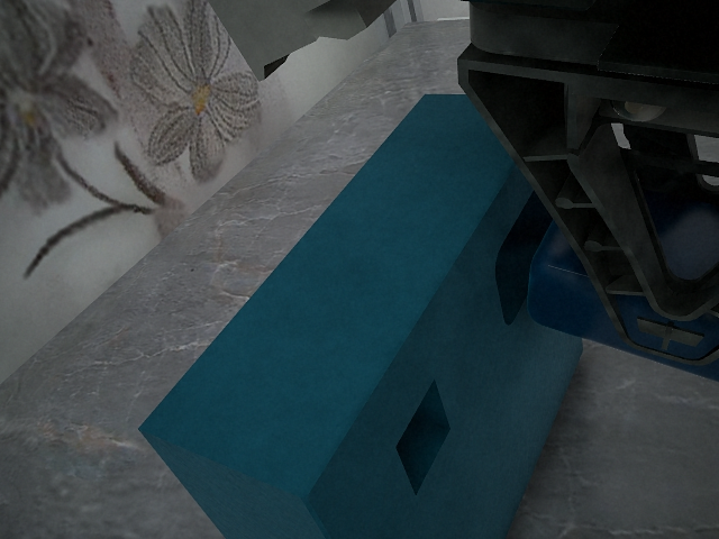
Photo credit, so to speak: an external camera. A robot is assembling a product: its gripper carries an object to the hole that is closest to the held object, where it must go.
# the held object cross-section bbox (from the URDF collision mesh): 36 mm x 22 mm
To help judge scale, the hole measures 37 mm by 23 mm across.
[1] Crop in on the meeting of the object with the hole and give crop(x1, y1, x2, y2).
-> crop(380, 80, 670, 370)
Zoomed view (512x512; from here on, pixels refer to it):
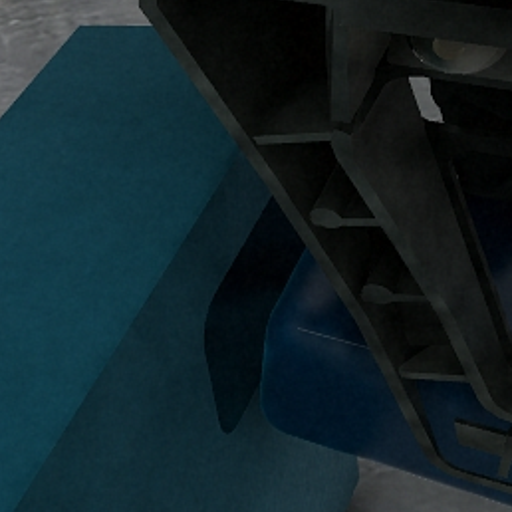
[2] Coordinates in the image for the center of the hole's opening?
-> [262, 296]
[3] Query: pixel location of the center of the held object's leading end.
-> [298, 289]
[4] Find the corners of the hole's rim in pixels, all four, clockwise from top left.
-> [298, 149], [313, 276], [224, 450], [198, 321]
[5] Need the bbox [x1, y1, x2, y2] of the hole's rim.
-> [198, 149, 313, 450]
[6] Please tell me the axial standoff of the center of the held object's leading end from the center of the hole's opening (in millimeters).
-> 5 mm
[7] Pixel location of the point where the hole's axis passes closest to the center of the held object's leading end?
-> [298, 301]
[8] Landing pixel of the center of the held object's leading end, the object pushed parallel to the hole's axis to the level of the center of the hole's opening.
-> [262, 285]
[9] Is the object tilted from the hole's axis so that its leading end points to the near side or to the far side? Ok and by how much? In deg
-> near side, 8°
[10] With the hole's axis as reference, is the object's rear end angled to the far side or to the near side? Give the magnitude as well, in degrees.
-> far side, 8°
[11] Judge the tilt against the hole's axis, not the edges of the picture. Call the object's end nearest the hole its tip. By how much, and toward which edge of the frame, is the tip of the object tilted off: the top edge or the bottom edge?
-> 8° toward the top edge
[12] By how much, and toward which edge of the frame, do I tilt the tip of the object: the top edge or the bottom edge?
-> 8° toward the bottom edge
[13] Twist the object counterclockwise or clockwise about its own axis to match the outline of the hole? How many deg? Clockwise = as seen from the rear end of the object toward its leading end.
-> 0°
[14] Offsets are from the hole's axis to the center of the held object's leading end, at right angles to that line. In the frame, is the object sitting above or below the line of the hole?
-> Above
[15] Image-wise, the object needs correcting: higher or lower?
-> Lower
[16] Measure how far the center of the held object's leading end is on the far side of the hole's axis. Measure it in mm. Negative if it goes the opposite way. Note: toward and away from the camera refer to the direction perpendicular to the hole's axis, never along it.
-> -1
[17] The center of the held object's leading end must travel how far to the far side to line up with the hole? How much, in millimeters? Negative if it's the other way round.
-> 1
